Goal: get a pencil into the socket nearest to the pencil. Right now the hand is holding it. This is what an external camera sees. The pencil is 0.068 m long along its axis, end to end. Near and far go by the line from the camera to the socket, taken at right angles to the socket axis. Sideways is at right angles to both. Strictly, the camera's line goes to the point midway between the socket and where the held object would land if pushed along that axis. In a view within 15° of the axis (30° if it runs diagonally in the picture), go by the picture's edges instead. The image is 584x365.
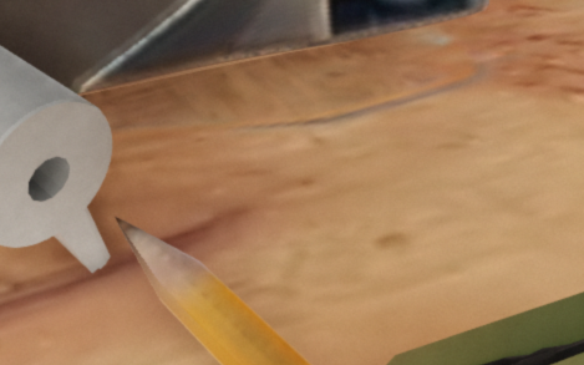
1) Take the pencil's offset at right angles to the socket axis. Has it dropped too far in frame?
No
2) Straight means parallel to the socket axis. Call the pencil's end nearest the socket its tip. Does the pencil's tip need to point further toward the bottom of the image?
Yes
